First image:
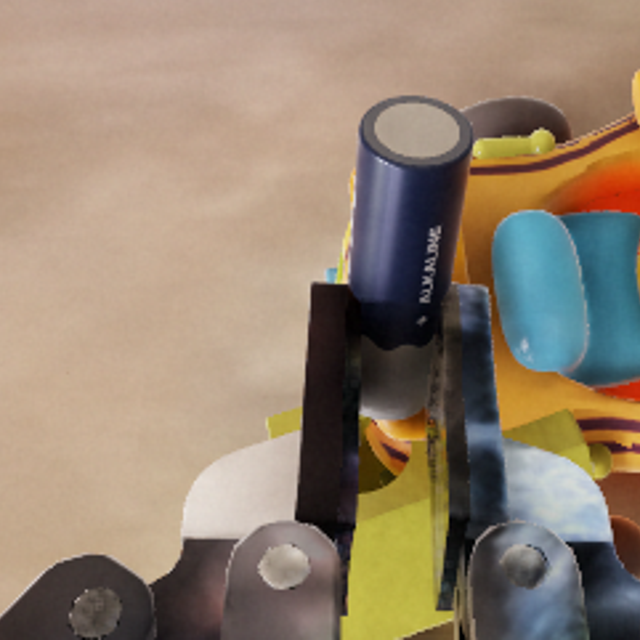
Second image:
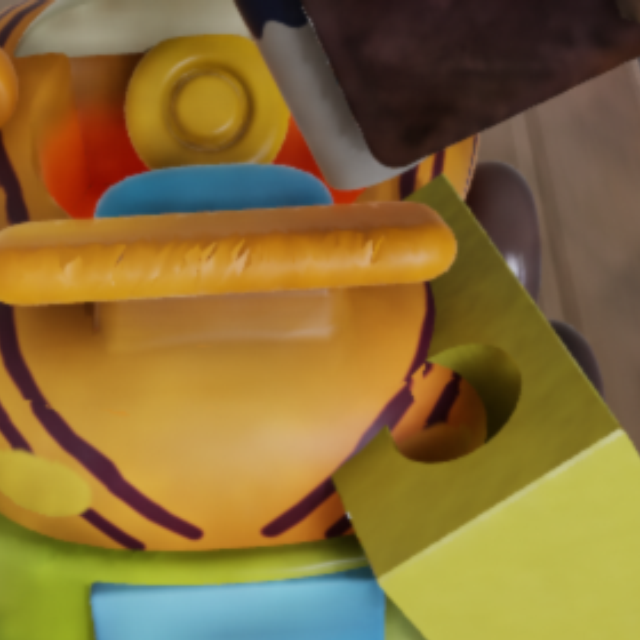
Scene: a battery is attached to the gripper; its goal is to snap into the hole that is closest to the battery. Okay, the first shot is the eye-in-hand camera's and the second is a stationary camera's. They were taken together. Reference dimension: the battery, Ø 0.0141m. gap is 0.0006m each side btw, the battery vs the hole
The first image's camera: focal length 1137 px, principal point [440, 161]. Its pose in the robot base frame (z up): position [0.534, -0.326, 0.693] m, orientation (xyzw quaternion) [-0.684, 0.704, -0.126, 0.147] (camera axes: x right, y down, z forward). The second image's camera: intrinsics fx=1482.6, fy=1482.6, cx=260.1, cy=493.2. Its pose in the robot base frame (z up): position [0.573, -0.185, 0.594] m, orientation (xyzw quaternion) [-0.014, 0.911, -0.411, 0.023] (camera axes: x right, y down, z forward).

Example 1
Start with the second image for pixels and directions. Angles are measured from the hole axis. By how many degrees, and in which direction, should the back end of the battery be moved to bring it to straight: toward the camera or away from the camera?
16°, toward the camera

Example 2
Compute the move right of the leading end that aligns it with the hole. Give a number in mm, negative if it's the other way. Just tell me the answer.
-9

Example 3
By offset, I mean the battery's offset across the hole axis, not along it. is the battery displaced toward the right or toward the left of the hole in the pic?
toward the right

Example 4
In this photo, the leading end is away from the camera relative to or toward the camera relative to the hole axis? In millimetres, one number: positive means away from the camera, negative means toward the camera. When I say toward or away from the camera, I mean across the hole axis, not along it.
7

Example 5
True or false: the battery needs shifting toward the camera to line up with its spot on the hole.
True

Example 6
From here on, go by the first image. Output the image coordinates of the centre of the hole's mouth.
[366, 454]

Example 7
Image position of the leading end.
[385, 388]

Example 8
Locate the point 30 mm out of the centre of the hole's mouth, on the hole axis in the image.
[319, 335]

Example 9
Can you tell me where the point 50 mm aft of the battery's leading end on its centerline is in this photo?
[417, 132]

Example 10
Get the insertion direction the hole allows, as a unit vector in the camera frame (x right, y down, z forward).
[0.20, 0.76, 0.62]

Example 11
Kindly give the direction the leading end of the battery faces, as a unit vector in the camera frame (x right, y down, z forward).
[-0.11, 0.75, 0.65]

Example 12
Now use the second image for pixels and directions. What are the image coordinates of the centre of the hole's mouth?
[452, 402]

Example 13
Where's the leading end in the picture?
[399, 162]

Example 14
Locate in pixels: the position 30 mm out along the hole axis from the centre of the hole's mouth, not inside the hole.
[313, 206]

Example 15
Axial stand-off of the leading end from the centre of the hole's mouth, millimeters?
24 mm

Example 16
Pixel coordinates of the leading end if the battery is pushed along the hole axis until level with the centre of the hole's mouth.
[497, 317]

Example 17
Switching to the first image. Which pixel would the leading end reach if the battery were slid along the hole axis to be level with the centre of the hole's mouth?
[419, 480]
